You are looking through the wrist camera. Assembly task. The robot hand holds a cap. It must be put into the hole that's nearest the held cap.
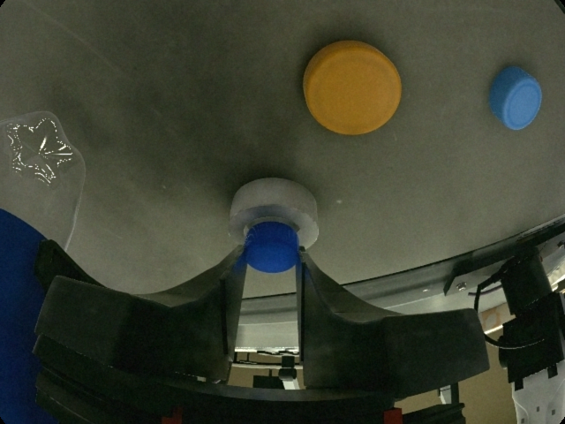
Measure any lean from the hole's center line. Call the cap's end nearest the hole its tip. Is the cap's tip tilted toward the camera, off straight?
No.
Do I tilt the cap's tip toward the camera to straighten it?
Yes.
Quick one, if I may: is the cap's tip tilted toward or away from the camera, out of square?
Away
